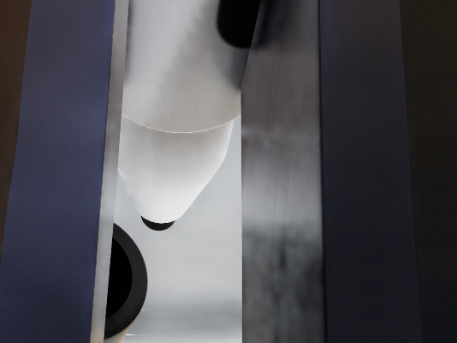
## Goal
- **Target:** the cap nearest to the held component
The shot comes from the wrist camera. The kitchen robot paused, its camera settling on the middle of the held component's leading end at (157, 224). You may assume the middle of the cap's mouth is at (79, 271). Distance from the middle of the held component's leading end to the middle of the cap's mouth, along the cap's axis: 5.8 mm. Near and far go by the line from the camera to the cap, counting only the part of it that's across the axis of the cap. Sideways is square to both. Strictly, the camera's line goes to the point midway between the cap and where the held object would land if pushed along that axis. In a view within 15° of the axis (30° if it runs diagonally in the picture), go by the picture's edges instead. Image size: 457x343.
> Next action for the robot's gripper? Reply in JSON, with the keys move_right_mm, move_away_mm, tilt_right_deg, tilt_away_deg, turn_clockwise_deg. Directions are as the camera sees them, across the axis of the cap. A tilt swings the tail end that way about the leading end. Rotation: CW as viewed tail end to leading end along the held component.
{"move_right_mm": -3.0, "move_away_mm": -2.7, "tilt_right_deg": 10, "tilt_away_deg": 9, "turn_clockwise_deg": 0}
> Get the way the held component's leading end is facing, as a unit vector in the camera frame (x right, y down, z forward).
[-0.06, 0.54, 0.84]
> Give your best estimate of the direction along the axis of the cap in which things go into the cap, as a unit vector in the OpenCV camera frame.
[-0.27, 0.57, 0.77]
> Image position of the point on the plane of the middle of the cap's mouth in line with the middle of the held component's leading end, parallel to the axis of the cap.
(135, 262)
